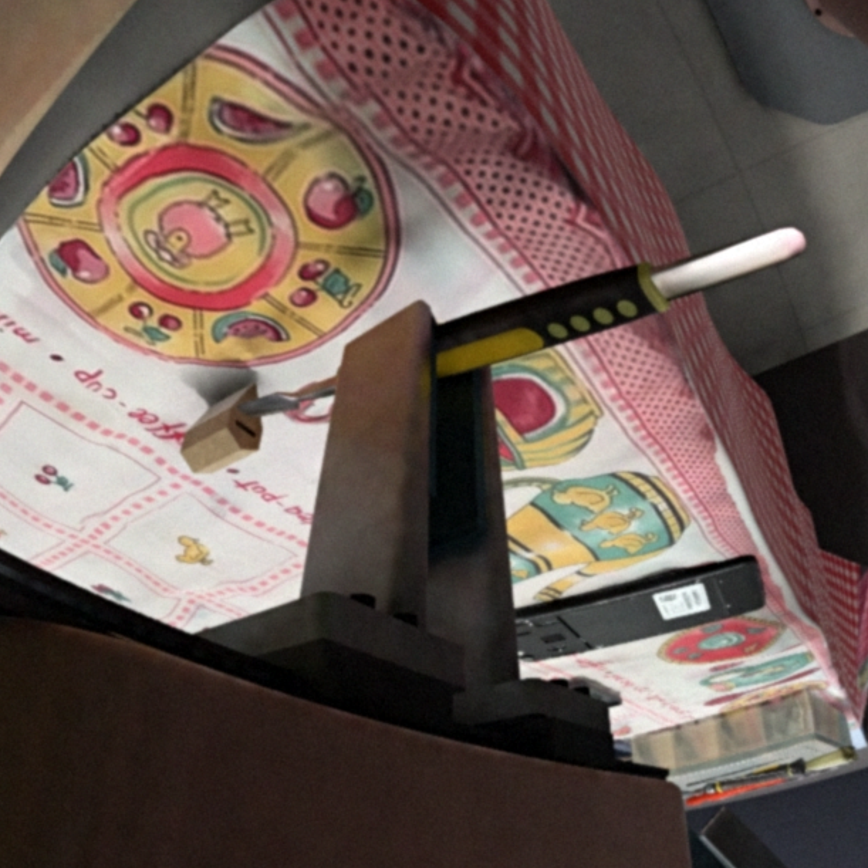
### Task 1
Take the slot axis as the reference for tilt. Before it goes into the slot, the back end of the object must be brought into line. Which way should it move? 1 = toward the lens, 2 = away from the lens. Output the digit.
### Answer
2

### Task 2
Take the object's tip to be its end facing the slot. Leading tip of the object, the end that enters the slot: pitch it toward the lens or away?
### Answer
Toward the lens

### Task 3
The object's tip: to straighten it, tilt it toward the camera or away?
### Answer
Toward, by 15°.

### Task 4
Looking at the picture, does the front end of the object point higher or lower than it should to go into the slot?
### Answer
higher

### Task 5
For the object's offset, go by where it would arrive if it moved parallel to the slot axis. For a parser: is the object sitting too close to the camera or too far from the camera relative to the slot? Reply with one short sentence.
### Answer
It is too close to the camera.

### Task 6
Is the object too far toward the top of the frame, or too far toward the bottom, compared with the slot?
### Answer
Too far toward the top

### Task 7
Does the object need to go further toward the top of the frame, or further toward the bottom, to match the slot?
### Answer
Further toward the bottom
